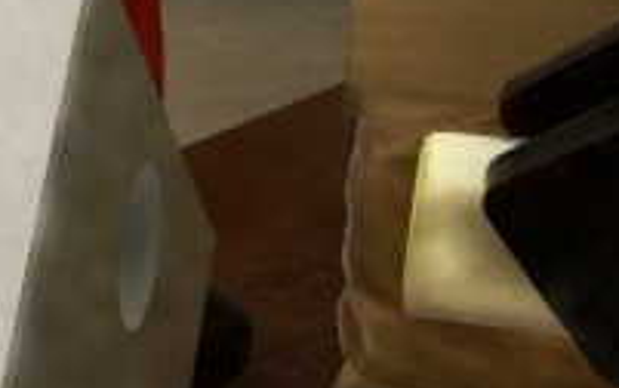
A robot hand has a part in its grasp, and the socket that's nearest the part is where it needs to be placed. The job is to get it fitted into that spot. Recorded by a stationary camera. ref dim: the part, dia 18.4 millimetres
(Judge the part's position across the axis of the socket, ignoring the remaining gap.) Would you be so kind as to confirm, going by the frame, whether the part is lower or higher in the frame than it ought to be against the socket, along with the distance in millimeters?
Higher, 5.4 mm
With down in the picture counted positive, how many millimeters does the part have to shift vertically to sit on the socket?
5.4 mm
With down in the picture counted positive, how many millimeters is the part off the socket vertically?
-5.4 mm
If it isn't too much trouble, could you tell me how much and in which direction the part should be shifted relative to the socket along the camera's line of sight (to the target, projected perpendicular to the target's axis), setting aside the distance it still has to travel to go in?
3.9 mm away from the camera
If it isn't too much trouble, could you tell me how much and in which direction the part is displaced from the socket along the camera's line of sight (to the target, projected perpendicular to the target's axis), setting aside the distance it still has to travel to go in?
3.9 mm toward the camera
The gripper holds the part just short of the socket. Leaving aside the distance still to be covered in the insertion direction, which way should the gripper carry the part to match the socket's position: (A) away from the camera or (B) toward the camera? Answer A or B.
A
